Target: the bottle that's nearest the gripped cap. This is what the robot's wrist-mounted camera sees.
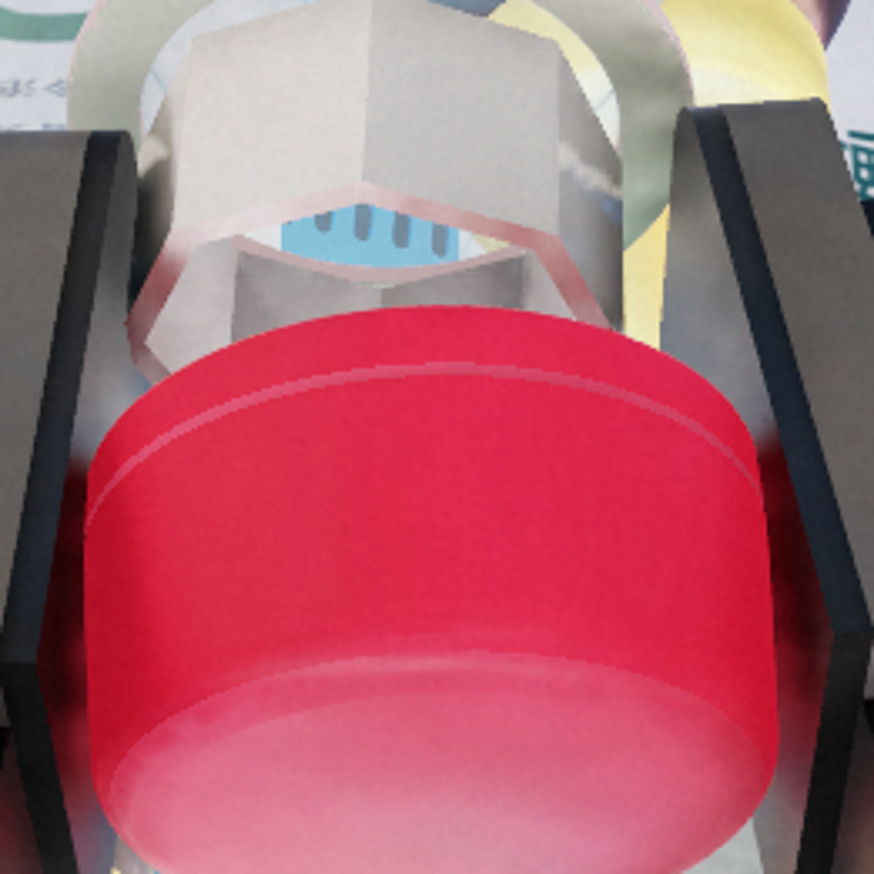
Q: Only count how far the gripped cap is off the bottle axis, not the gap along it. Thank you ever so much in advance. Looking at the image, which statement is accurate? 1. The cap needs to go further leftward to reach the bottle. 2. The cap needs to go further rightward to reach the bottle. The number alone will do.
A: 1
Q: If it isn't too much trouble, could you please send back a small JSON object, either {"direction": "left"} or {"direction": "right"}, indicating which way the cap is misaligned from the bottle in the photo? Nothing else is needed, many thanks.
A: {"direction": "right"}
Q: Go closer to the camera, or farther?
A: Farther.
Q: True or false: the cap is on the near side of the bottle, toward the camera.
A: True
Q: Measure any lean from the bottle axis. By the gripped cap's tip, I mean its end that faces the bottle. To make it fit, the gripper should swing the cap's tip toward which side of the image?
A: Right
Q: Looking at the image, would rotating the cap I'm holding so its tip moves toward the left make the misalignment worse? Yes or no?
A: Yes
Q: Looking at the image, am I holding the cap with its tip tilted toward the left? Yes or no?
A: Yes
